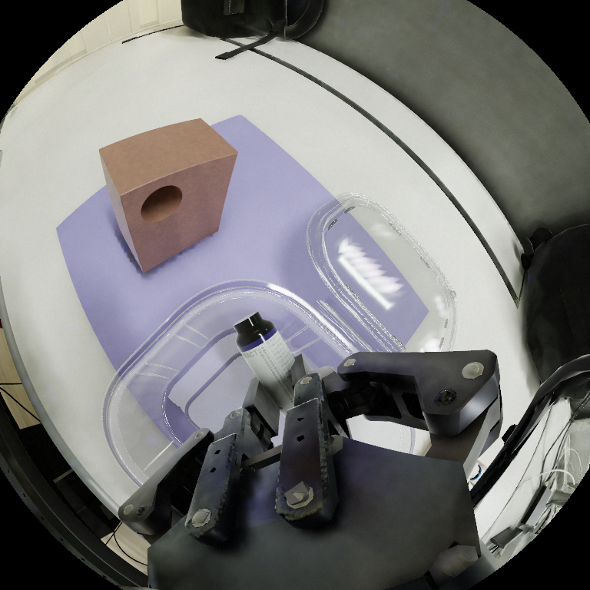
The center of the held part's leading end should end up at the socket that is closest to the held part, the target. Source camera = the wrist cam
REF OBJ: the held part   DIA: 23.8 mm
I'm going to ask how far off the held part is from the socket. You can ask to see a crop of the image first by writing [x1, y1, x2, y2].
[50, 130, 360, 440]
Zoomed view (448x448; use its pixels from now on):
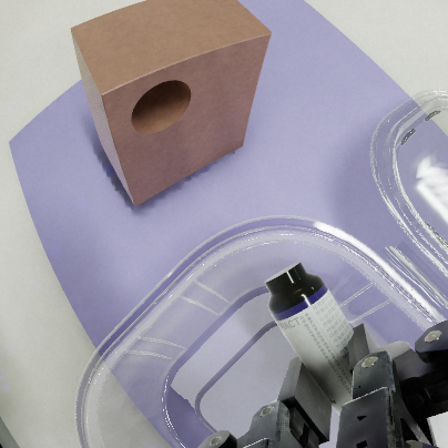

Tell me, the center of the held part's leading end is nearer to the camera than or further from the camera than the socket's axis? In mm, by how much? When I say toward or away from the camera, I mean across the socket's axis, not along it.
further, 16.3 mm

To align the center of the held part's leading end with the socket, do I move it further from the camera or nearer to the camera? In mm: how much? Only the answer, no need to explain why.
nearer, 16.3 mm

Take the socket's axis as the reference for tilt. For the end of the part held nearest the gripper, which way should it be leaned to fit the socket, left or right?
right

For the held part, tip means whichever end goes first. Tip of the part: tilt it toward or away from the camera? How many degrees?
Away, 10°

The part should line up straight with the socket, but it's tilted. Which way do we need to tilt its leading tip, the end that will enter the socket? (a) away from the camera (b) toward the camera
a

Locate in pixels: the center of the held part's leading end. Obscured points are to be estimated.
(282, 271)

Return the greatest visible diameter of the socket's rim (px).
69 px

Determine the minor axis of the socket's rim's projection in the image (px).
41 px

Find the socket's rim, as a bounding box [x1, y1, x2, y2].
[131, 80, 191, 134]

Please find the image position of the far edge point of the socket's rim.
(172, 124)

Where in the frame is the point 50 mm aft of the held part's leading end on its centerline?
(347, 376)

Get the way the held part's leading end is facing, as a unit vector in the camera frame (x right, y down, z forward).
[-0.48, -0.87, -0.10]

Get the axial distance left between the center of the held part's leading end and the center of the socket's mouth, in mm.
79.5 mm

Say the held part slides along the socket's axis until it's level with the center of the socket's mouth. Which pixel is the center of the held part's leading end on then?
(173, 127)

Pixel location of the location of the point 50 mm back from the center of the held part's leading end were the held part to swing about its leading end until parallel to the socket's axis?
(367, 371)
